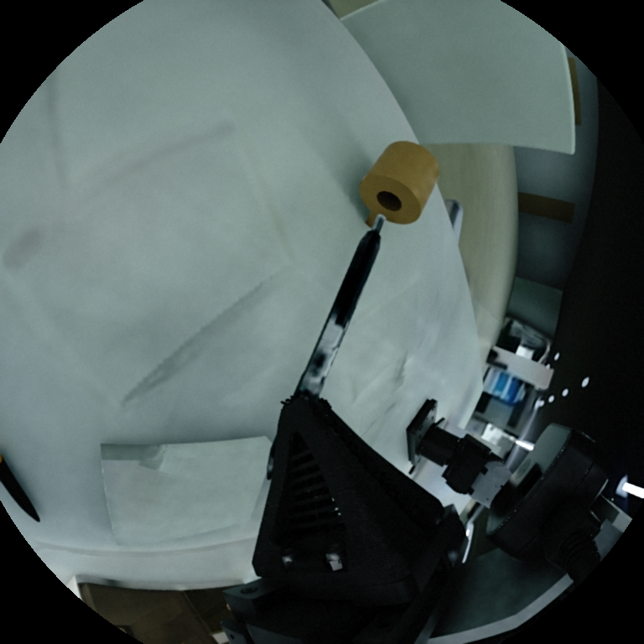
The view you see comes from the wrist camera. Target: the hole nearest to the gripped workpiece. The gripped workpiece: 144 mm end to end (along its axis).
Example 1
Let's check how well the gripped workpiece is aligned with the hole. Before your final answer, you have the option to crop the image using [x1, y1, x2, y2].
[330, 160, 430, 260]
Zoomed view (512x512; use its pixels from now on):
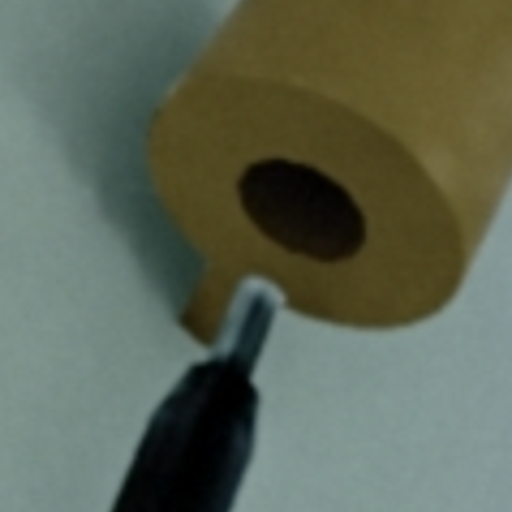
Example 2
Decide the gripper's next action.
Swing the gripped workpiece's back end 8° left and 4° to the near side, pivoting on its leading end. Then push it straight in.
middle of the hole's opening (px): (301, 211)
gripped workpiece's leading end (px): (260, 291)
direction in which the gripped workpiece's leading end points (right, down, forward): [0.39, -0.92, 0.07]
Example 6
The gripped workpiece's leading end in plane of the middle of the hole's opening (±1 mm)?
no
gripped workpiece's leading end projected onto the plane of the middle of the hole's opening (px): (301, 223)
